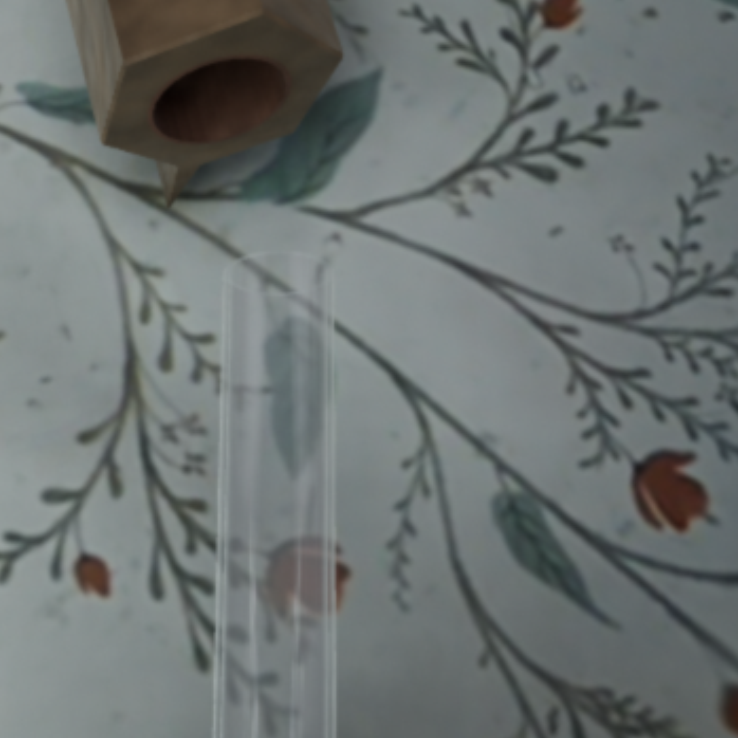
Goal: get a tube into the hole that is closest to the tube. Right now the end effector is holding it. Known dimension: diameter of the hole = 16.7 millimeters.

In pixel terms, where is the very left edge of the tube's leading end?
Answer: (224, 277)
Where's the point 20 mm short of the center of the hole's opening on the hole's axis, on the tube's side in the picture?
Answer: (261, 253)
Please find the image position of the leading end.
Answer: (278, 274)
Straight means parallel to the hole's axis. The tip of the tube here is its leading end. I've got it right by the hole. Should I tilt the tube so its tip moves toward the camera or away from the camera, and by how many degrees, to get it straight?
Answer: Tip toward the camera, 6°
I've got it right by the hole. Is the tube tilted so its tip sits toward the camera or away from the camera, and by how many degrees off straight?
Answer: Tip away from the camera, 6°
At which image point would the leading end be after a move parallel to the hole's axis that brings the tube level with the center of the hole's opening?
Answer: (233, 113)
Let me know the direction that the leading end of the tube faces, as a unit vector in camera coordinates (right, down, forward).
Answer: [0.02, -0.97, 0.22]
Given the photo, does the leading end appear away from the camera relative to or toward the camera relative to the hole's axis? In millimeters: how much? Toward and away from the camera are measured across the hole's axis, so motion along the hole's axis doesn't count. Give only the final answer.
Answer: away, 3.2 mm
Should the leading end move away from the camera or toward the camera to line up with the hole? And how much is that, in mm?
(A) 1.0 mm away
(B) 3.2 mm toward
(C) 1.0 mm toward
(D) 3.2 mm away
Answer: B
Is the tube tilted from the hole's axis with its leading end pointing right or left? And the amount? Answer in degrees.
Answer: right, 15°
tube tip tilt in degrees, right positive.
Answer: 15
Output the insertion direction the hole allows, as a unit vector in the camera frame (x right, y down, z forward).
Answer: [-0.25, -0.96, 0.16]
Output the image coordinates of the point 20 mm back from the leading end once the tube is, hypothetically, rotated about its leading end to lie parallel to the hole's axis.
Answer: (322, 432)
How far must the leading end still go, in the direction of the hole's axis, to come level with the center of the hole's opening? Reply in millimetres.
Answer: 22.0 mm
